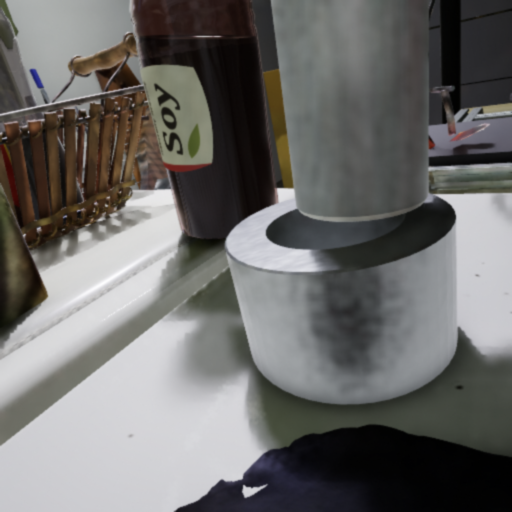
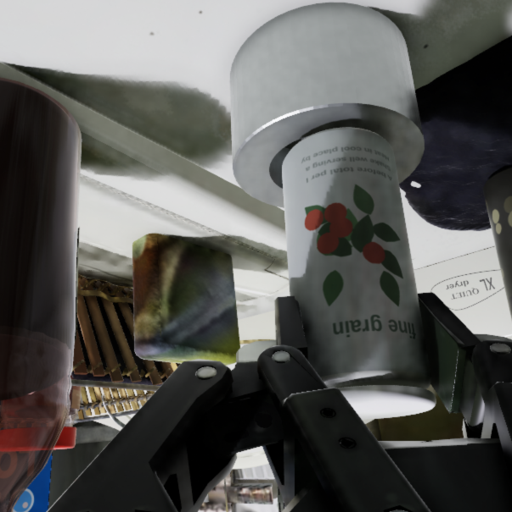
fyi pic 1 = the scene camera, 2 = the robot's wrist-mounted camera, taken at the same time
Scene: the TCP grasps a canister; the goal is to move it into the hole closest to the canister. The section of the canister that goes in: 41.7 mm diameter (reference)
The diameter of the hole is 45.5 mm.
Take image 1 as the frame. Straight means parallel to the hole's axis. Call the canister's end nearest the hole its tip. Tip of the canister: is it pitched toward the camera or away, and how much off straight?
Toward, 3°

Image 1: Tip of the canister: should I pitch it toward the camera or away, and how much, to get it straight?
Away, 3°

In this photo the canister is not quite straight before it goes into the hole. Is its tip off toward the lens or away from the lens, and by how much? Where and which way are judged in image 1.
Toward the lens, 3°

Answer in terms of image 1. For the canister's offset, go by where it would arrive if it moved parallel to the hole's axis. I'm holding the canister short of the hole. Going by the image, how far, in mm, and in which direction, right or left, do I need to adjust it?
10 mm, left

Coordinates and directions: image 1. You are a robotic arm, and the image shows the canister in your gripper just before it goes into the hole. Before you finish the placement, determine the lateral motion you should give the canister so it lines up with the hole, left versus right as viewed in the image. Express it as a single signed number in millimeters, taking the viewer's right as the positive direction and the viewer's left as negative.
-10 mm

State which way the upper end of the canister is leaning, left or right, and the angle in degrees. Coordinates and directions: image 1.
Right, 2 degrees

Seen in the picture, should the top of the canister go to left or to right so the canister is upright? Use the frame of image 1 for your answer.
left

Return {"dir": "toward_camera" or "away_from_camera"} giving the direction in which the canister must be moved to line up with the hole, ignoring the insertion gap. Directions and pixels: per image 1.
{"dir": "toward_camera"}
